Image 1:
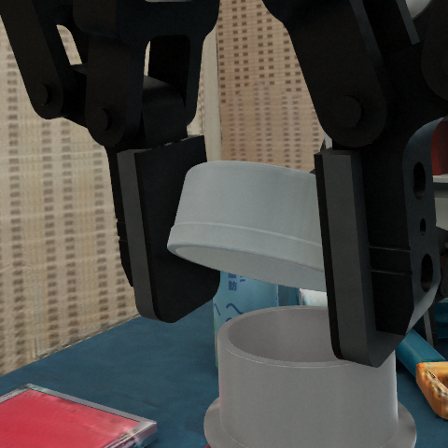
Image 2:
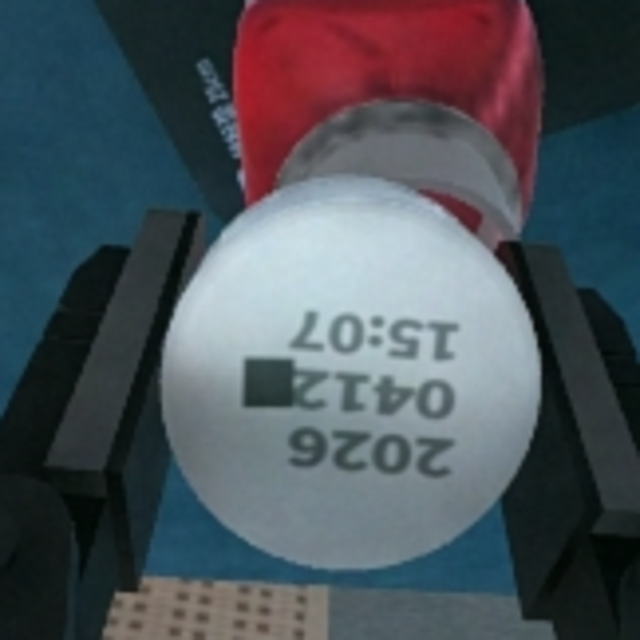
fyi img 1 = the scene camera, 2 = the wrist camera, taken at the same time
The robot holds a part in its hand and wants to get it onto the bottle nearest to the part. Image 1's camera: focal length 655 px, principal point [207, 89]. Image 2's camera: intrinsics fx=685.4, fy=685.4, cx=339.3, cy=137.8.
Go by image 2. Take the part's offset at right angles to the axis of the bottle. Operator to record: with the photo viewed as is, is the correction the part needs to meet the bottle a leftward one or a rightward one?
Rightward
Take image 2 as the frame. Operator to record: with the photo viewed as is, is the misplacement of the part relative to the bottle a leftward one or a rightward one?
Leftward
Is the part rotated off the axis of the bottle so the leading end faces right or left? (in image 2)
left
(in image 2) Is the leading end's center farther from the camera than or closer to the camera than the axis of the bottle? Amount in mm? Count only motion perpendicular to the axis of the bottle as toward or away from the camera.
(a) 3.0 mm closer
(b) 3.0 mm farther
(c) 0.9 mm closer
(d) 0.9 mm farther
c
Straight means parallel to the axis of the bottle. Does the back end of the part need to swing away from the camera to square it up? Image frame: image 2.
Yes
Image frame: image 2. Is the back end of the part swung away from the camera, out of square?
No
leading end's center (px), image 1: [263, 270]
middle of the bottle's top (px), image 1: [304, 331]
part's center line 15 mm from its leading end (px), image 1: [276, 198]
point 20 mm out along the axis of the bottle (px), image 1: [299, 228]
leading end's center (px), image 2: [345, 334]
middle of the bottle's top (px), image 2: [405, 281]
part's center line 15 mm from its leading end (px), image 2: [352, 381]
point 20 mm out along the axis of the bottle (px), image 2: [419, 393]
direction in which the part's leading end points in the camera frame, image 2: [-0.04, -0.04, 1.00]
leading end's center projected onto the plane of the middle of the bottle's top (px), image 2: [345, 279]
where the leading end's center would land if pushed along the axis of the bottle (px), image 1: [265, 325]
